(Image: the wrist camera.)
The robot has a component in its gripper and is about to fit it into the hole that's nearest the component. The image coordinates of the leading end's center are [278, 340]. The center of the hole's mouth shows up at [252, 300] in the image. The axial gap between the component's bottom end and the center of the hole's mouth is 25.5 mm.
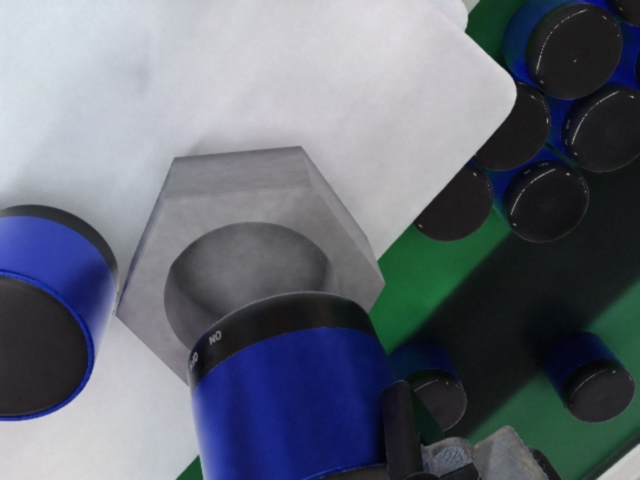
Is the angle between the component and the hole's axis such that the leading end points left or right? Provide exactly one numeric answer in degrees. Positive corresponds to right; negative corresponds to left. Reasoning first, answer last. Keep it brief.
Leading end at [278, 340]
30 mm back along its center line: [303, 429]
If it were straight, that would be at [284, 404]
The difference has a component of 18.6 px right
At about 3.61 px/mm, that's 18.6 / 3.61 = 5.2 mm
Its back end leans asin(5.2 / 30) = 10° that way, so its leading end points left
=> -10

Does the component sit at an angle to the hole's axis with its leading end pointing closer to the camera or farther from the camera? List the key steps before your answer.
If it were straight, the component would be seen about 35° from end-on
It's seen about 60° from end-on
Its back end leans 60 - 35 = 25° farther from the camera, so its leading end points closer to the camera
=> Closer

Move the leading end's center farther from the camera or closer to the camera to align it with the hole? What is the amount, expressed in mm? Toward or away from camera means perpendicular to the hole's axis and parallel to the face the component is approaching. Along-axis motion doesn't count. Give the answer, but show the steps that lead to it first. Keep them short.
Leading end at [278, 340], hole at [252, 300]
Gap along the axis ≈ 25.5 mm
Pushed straight in, it lands at [274, 297]
Its miss has a component of 1.6 px closer to the camera
Scale that way ≈ 2.47 px/mm
Offset = 1.6 / 2.47 = 0.6 mm
=> 0.6 mm farther

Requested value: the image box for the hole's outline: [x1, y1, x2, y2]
[164, 222, 339, 370]

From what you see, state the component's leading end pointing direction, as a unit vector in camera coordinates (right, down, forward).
[-0.28, -0.75, 0.60]

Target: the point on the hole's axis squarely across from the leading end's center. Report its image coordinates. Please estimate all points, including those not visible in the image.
[253, 343]

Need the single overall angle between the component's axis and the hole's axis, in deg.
26
